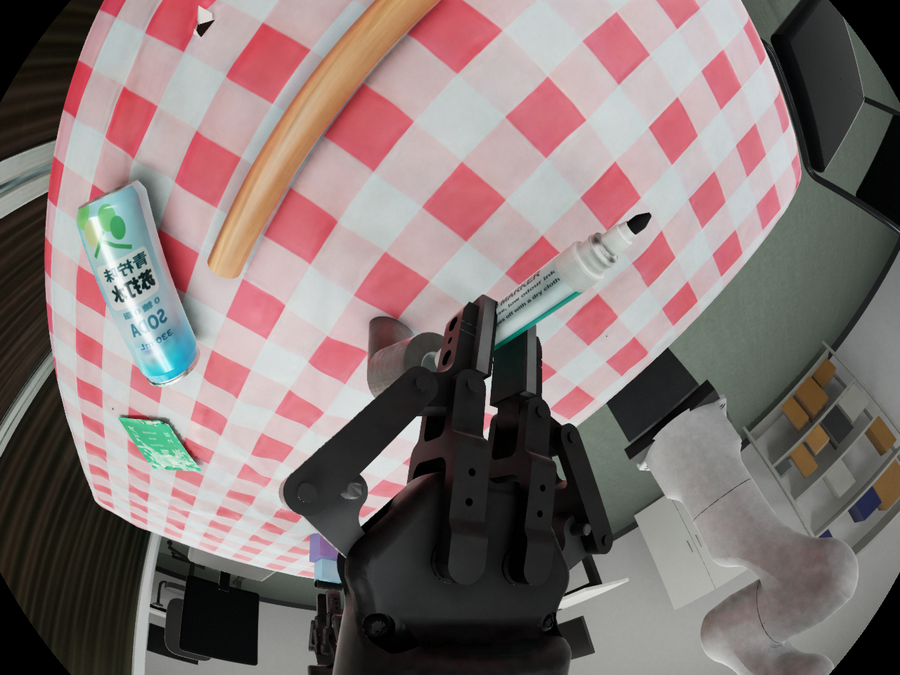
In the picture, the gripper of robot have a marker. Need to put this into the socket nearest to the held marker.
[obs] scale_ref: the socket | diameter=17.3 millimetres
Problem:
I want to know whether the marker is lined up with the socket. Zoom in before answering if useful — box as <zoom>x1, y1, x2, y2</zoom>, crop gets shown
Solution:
<zoom>410, 270, 610, 470</zoom>
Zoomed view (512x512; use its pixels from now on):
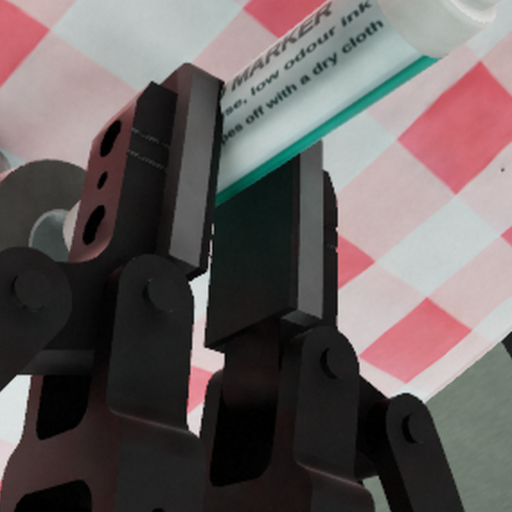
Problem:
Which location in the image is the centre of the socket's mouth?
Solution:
[63, 250]
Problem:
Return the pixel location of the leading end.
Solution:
[93, 238]
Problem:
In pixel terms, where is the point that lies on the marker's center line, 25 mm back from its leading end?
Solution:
[158, 192]
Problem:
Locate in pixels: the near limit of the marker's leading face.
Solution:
[63, 246]
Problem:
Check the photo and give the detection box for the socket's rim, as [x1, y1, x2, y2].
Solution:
[32, 213, 93, 289]
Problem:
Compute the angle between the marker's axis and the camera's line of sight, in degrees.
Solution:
37
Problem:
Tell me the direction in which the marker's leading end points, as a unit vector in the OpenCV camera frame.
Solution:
[-0.49, 0.40, 0.77]
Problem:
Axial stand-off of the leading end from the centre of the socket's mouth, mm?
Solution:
16.7 mm
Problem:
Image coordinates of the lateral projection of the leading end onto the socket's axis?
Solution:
[109, 239]
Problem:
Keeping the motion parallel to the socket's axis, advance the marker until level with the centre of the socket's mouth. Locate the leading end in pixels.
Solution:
[47, 250]
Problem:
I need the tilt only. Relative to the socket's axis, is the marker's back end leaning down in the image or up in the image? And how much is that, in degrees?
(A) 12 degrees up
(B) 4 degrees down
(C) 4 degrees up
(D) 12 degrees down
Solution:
A
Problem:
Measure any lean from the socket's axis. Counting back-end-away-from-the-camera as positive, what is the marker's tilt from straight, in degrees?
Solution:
-5 degrees
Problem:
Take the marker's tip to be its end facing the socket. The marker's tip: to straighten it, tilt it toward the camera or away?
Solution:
Toward, by 5°.
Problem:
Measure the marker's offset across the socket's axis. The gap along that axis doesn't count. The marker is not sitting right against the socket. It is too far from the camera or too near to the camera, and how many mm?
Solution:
Too near to the camera, by 4.3 mm.
